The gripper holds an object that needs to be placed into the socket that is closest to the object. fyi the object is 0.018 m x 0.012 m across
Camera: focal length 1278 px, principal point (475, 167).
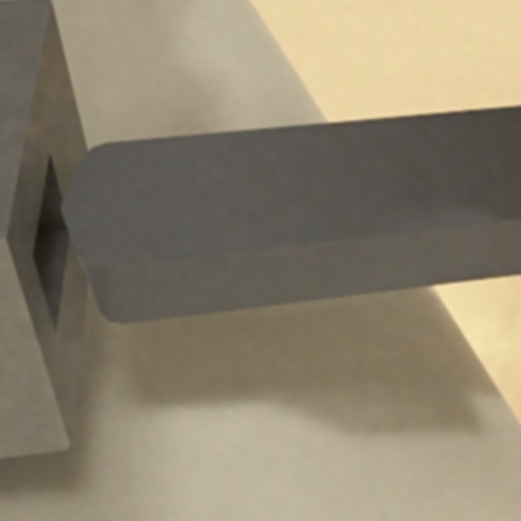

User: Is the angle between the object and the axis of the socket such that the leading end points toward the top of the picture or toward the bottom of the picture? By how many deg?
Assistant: 0°

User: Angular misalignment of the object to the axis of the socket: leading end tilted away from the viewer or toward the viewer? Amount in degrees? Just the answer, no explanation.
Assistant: 0°

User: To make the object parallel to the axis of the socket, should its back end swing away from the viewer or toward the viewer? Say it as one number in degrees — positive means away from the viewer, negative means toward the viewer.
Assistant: 0

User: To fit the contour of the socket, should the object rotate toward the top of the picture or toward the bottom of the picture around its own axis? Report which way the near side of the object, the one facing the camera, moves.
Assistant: up

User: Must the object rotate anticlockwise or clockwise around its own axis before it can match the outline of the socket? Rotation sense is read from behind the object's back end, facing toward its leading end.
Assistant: clockwise
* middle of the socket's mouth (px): (52, 241)
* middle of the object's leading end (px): (72, 237)
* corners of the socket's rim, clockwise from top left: (49, 151), (70, 229), (56, 335), (32, 255)
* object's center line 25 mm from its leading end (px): (285, 214)
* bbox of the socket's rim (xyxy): [32, 151, 70, 335]
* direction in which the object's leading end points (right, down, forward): [-0.99, 0.10, -0.12]
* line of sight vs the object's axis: 79°
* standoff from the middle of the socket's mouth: 2.6 mm
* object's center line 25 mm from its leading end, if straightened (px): (285, 216)
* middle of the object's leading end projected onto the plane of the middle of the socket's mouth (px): (49, 239)
